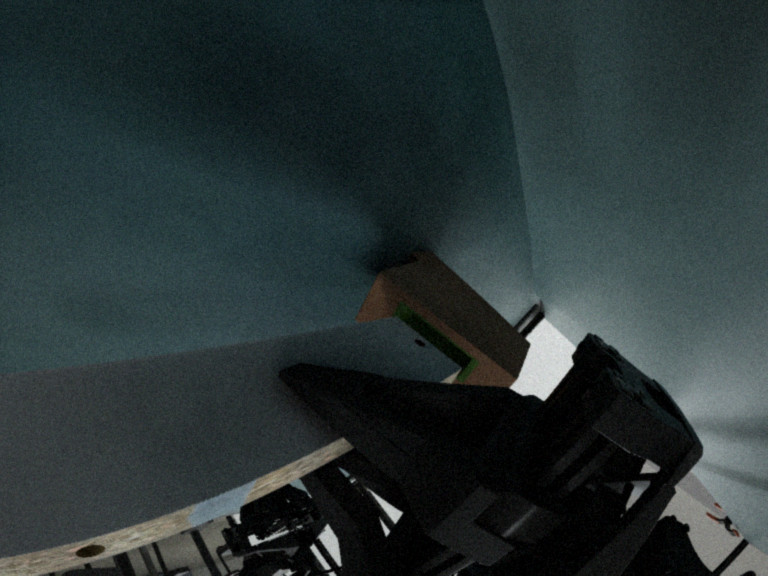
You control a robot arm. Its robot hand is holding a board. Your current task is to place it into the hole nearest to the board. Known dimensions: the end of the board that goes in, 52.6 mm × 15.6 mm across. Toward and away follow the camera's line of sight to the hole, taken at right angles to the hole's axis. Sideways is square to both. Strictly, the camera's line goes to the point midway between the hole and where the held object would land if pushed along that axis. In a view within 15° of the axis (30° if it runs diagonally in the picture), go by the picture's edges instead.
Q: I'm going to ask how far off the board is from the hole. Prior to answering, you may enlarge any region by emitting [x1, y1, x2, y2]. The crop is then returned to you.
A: [130, 126, 580, 576]
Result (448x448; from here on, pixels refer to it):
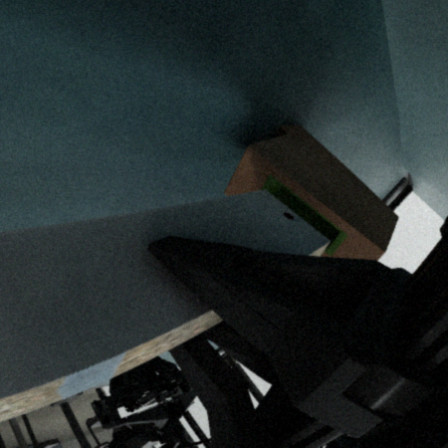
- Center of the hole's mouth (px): x=300, y=215
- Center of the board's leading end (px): x=290, y=224
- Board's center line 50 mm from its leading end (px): x=241, y=243
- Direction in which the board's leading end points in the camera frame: [0.58, -0.03, 0.82]
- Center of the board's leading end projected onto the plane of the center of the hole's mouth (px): x=299, y=217
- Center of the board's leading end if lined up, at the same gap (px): x=292, y=222

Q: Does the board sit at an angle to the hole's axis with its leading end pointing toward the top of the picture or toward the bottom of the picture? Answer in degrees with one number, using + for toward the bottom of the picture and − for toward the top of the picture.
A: +9

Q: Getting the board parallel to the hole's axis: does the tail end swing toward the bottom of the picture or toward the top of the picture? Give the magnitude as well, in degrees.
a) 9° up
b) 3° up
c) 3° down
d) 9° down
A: d

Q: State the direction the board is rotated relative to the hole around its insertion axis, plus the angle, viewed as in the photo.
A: counterclockwise, 4°

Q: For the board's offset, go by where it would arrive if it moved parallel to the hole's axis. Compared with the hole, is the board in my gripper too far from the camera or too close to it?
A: It's too far from the camera.

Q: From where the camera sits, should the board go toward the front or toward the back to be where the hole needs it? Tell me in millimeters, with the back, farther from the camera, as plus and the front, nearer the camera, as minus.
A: -1.6 mm
